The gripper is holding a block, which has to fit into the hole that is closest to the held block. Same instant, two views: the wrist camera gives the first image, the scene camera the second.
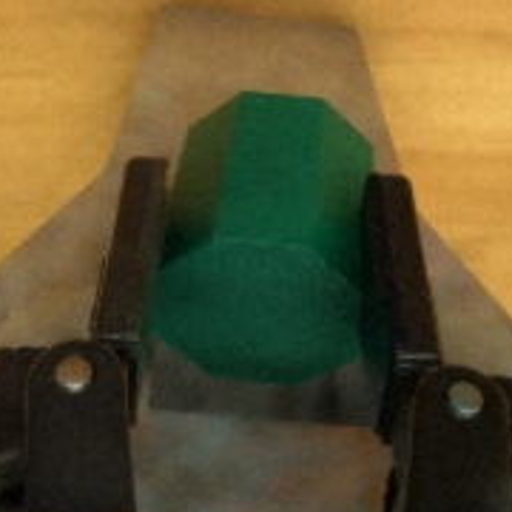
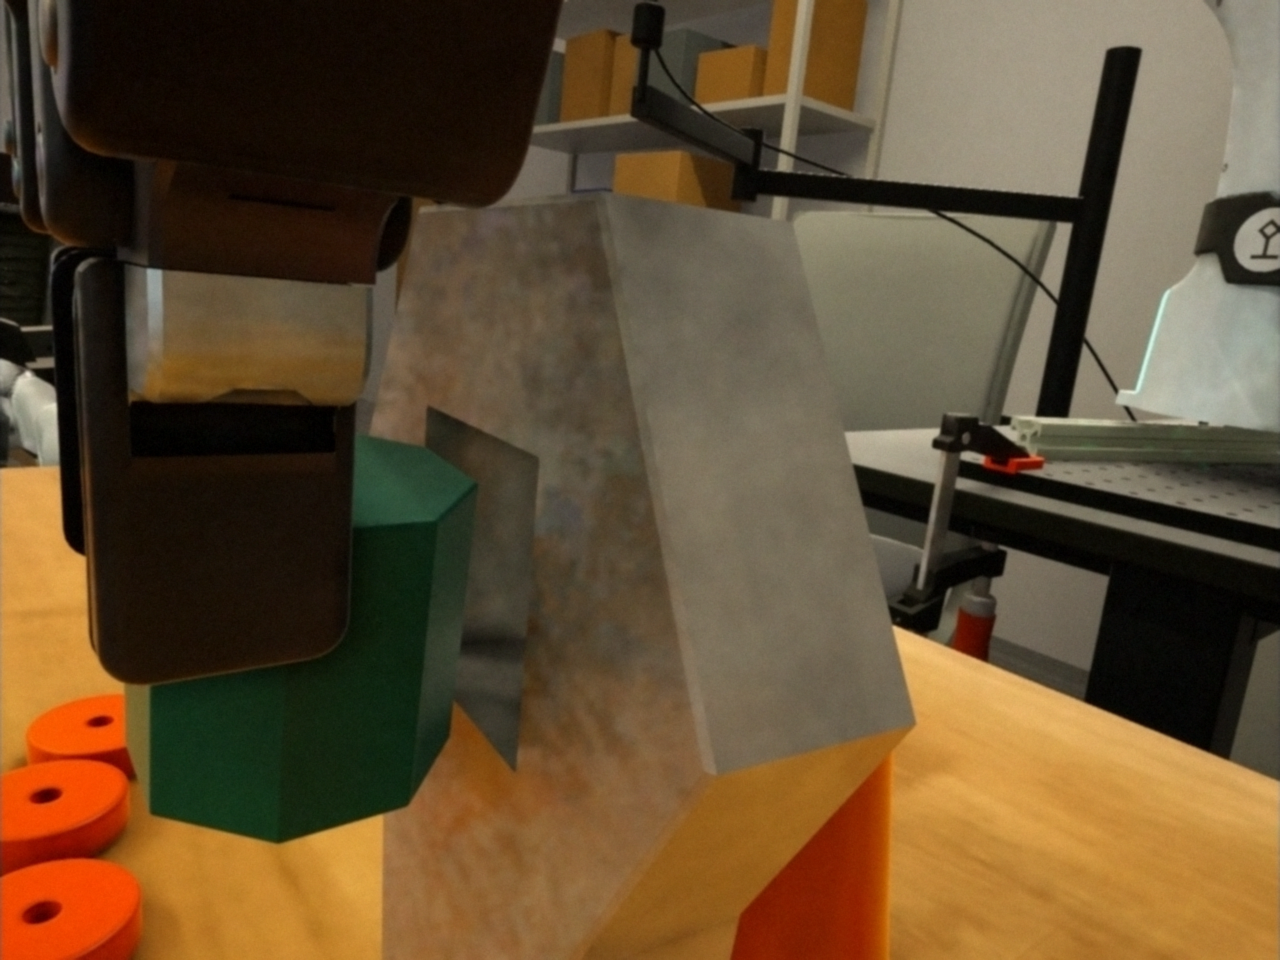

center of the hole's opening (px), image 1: [260, 322]
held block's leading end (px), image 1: [264, 298]
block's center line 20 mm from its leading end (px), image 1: [268, 229]
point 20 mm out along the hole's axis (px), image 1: [276, 256]
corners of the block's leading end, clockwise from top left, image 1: [231, 222], [316, 232], [303, 389], [202, 377]
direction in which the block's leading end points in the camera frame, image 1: [-0.03, 0.80, 0.59]
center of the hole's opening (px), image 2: [466, 571]
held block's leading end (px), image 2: [438, 592]
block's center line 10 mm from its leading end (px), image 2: [369, 603]
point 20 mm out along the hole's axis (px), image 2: [320, 584]
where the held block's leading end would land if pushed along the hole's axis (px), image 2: [465, 590]
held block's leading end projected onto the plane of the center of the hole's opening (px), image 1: [261, 310]

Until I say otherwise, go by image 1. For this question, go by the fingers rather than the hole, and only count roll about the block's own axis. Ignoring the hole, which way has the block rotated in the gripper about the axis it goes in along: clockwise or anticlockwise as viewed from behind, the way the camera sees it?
clockwise

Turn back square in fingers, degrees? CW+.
-6°

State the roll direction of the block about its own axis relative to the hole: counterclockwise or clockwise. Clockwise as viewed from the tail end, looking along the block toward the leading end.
clockwise

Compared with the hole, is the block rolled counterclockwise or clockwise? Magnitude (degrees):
clockwise, 6°

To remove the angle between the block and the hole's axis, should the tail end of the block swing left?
no

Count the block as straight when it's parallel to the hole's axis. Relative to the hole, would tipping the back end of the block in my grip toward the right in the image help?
Yes

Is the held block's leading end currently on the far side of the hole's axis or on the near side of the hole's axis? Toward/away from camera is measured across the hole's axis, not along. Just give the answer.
far side

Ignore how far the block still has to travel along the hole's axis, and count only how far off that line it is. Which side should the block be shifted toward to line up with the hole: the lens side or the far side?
the lens side
